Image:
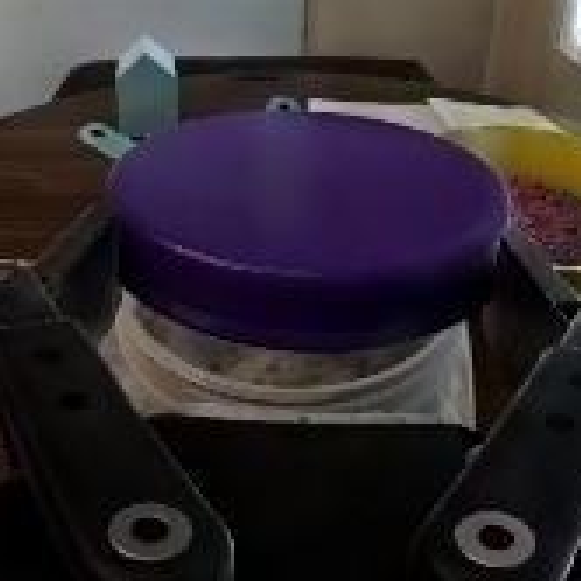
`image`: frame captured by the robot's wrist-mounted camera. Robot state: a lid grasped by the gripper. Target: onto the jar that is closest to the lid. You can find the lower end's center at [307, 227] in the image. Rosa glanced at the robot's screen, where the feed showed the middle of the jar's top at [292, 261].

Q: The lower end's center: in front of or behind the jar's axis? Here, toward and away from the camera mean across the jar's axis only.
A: in front

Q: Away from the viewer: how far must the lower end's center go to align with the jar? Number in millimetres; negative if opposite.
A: 3.0

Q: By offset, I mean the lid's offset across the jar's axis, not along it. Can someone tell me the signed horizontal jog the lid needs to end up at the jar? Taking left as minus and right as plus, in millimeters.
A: -3.2 mm

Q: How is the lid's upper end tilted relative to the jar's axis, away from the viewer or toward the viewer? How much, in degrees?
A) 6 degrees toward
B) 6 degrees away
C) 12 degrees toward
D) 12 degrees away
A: B

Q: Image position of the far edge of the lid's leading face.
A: [310, 153]

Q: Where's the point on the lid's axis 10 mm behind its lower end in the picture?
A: [309, 188]

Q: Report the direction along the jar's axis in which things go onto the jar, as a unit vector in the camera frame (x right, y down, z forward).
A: [-0.06, 0.90, 0.42]

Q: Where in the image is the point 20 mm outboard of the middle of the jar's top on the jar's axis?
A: [295, 191]

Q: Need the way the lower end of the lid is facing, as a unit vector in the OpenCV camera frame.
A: [-0.06, 0.94, 0.33]

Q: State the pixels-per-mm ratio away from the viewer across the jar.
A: 2.4

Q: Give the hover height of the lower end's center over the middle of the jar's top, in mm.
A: 12.3 mm

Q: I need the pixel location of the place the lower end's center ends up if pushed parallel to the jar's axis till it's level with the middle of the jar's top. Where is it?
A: [304, 269]

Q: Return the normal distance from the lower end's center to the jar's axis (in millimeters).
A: 4.4 mm
